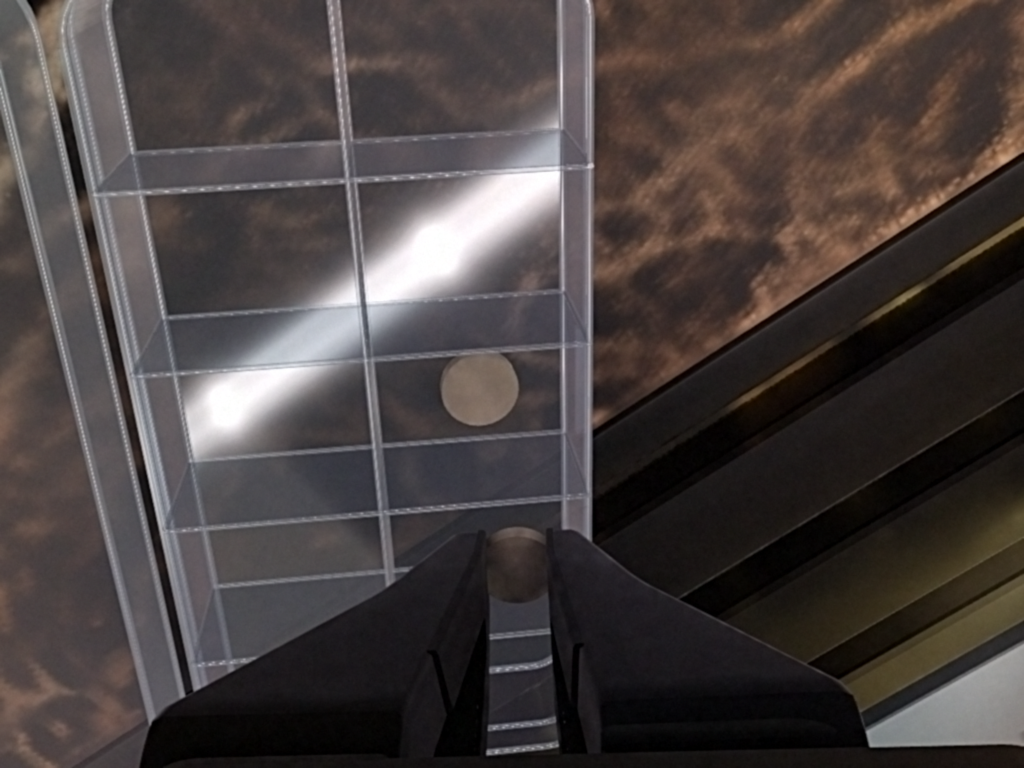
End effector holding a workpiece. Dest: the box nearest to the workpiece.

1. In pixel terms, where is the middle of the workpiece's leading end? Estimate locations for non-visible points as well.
(517, 555)

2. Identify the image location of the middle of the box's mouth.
(489, 572)

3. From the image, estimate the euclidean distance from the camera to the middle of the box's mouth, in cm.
16.5 cm

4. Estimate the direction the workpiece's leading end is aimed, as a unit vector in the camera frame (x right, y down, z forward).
[-0.01, -0.44, 0.90]

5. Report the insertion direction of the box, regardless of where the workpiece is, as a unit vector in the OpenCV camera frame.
[-0.11, -0.45, 0.89]

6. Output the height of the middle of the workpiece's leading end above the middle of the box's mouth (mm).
1.2

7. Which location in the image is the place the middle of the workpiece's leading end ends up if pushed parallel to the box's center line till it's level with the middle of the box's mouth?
(516, 551)

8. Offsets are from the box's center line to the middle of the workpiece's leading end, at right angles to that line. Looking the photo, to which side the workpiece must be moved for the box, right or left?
Left

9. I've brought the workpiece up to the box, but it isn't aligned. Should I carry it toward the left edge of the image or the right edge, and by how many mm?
The left edge, 4.6 mm

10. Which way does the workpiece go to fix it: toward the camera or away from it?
Away from the camera, 3.0 mm.

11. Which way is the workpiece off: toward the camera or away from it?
Toward the camera, 3.0 mm.

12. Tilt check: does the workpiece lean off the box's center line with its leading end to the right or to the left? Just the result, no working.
right

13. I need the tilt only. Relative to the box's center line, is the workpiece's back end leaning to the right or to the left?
left

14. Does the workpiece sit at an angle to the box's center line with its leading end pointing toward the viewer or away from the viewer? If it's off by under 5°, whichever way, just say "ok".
ok

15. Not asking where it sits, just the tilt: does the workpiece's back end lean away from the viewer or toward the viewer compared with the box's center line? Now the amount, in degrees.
2° toward
